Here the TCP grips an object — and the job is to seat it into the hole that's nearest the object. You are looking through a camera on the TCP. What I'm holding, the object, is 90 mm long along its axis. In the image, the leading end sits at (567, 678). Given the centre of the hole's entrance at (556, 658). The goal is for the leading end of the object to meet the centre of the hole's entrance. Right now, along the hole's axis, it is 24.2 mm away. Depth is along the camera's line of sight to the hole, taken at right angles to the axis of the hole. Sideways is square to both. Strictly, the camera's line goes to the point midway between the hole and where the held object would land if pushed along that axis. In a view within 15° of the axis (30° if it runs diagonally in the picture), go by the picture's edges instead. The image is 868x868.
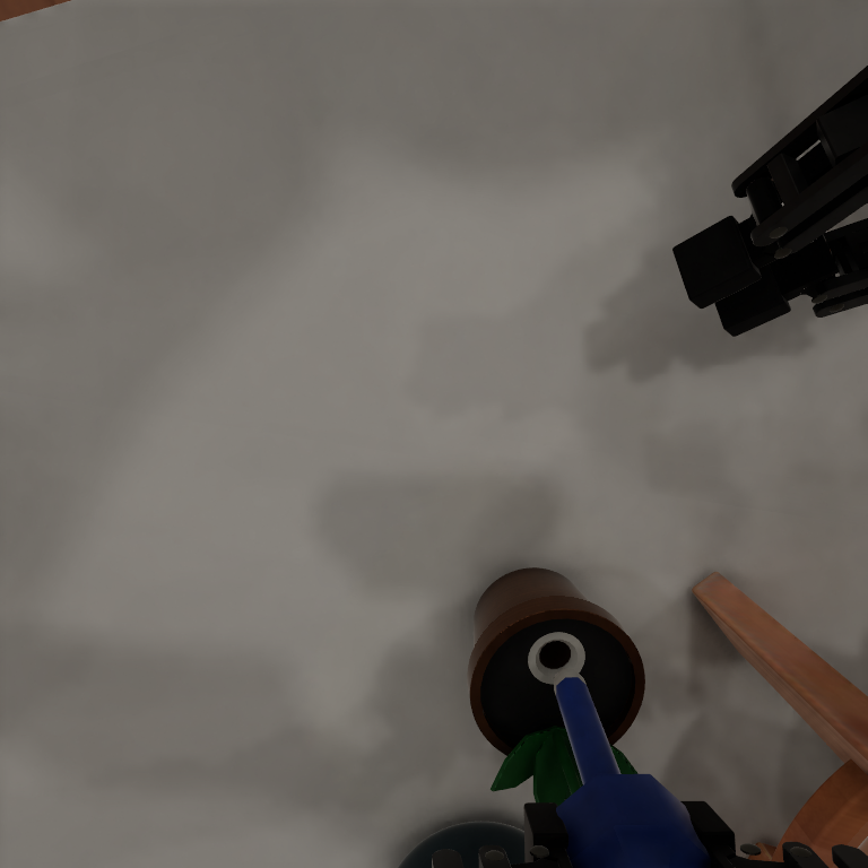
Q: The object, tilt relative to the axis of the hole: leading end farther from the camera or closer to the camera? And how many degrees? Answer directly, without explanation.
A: 1.2° farther
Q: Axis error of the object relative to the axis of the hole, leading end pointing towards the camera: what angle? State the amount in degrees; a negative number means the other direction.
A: -1.2
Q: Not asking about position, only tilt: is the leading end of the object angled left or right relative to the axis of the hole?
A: right
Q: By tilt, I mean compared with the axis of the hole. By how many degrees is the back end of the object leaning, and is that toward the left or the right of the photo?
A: 2.6°, toward the left.
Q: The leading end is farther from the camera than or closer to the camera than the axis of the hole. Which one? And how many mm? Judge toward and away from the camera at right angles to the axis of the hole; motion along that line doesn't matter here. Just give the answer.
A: 7.3 mm closer
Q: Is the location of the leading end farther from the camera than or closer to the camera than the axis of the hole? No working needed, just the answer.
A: closer
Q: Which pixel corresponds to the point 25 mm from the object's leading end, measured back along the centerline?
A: (583, 725)
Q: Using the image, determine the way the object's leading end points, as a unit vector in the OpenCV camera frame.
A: [-0.01, -0.22, 0.97]
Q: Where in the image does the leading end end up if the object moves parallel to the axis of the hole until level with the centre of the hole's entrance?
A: (551, 642)
